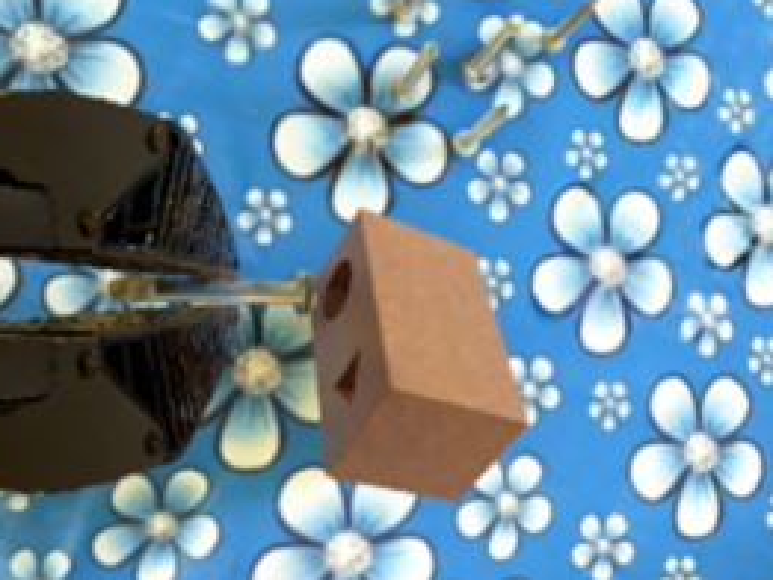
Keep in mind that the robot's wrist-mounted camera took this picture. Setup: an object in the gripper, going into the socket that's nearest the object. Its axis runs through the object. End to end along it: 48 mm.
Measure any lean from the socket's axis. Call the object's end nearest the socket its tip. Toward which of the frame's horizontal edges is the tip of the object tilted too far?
Toward the top edge

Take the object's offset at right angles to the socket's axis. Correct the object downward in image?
No

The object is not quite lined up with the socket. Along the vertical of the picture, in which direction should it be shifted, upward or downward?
Upward

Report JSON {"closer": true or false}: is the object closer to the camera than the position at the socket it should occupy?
{"closer": false}
